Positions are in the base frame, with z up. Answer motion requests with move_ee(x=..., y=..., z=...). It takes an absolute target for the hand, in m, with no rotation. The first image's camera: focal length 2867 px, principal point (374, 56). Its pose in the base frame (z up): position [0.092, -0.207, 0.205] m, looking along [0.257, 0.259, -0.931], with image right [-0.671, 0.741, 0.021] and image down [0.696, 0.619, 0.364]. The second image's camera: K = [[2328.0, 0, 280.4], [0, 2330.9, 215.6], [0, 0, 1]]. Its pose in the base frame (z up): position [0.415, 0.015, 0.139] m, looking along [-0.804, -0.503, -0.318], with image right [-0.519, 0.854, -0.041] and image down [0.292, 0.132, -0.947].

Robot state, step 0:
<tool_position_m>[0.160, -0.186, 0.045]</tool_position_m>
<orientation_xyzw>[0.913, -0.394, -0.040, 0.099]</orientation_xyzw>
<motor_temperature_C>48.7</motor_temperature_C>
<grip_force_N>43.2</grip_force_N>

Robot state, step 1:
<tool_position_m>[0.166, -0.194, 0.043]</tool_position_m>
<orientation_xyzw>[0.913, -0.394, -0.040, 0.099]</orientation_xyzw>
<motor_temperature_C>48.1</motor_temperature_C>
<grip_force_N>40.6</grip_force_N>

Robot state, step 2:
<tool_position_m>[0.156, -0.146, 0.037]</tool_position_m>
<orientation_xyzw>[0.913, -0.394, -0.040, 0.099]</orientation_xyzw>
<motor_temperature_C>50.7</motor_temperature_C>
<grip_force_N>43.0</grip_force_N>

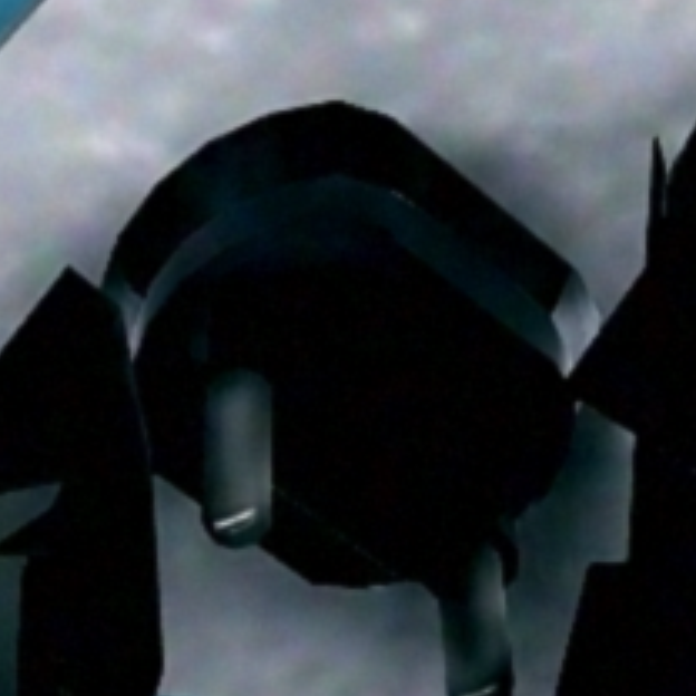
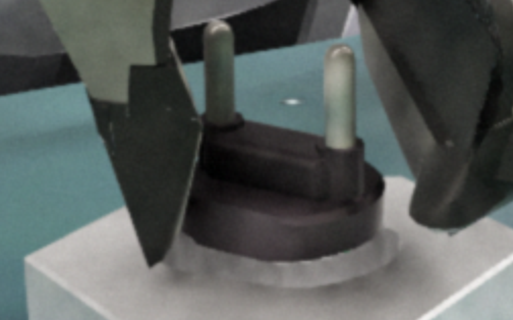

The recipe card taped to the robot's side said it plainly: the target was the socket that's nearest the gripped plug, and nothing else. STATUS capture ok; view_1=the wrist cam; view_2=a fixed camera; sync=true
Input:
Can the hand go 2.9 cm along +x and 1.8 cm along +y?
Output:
move_ee(x=0.185, y=-0.128, z=0.037)
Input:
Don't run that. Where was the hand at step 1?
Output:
[0.166, -0.194, 0.043]
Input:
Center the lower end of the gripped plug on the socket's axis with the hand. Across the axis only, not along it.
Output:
move_ee(x=0.156, y=-0.146, z=0.037)
